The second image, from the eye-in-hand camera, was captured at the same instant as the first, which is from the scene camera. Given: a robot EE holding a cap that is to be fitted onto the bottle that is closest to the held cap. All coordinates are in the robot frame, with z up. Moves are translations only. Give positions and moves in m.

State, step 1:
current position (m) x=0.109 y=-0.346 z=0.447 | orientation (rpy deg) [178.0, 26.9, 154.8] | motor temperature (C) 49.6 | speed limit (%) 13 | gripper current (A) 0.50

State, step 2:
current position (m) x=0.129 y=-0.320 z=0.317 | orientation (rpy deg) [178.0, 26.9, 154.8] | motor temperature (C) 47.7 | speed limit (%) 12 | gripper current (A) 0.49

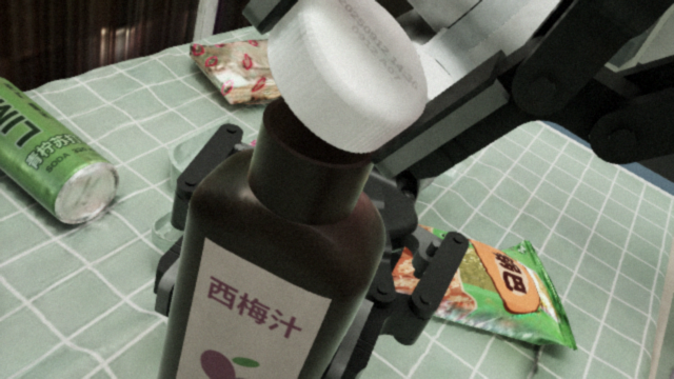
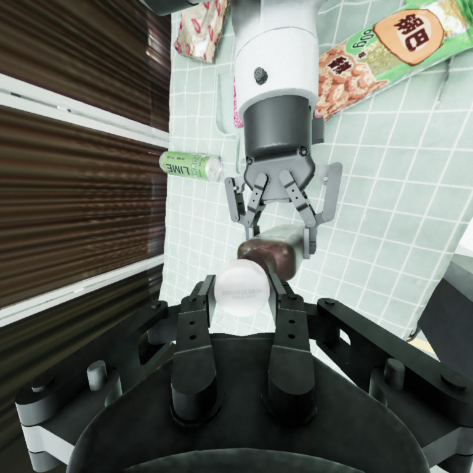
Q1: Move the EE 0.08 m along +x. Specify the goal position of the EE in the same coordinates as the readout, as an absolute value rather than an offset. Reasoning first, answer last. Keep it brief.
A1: Now at x=0.129 y=-0.320 z=0.317
Move by x=0.080 y=0.000 z=0.000
x: 0.129 + 0.080 = 0.209
y: -0.320 + 0.000 = -0.320
z: 0.317 + 0.000 = 0.317
=> x=0.209 y=-0.320 z=0.317
